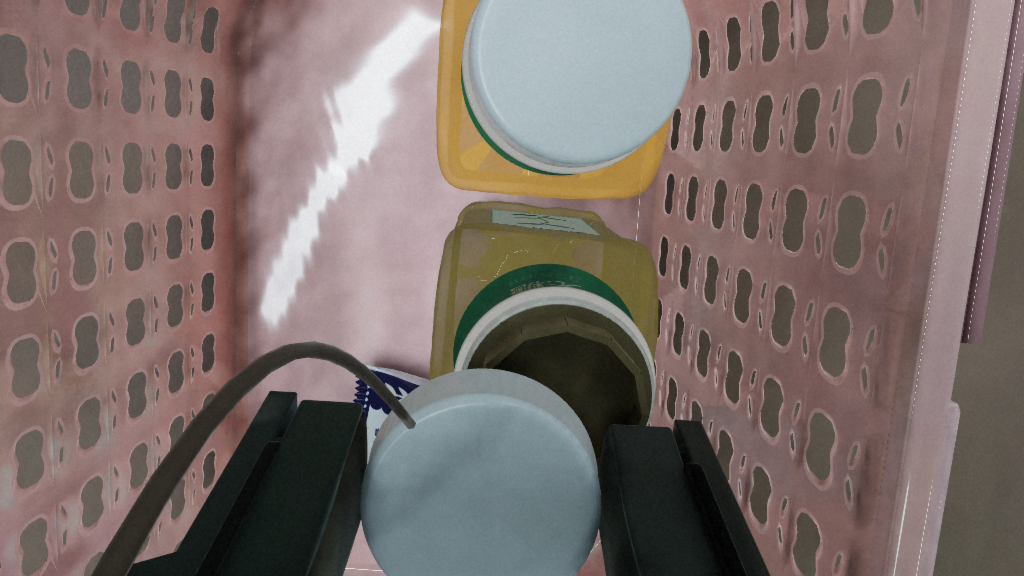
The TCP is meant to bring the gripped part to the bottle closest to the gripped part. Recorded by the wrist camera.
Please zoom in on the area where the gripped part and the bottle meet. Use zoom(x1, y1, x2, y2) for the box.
zoom(90, 16, 650, 576)
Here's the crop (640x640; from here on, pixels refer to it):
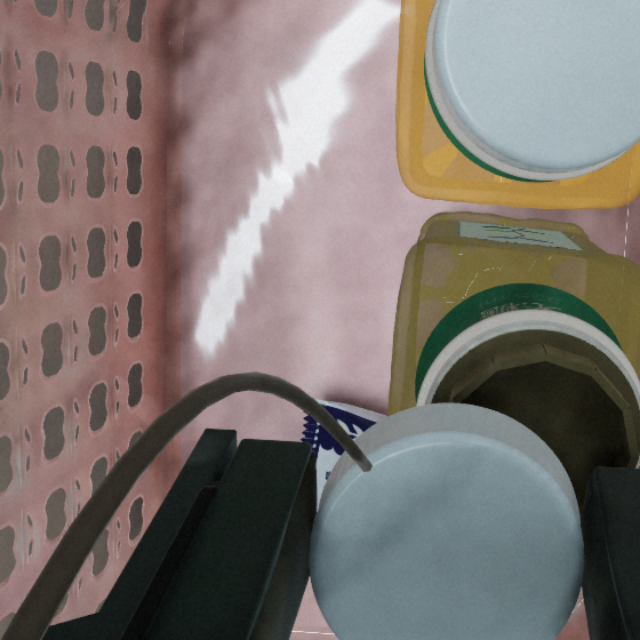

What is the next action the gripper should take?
Shift the gripped part 15 mm right and 5 mm toward the camera. Then push it straight on.
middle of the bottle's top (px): (538,452)
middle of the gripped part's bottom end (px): (449,527)
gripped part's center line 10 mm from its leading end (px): (447,558)
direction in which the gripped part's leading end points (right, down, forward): [-0.01, -0.19, 0.98]
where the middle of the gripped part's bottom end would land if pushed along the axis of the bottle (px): (450,490)
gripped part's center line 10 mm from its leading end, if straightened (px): (448,556)
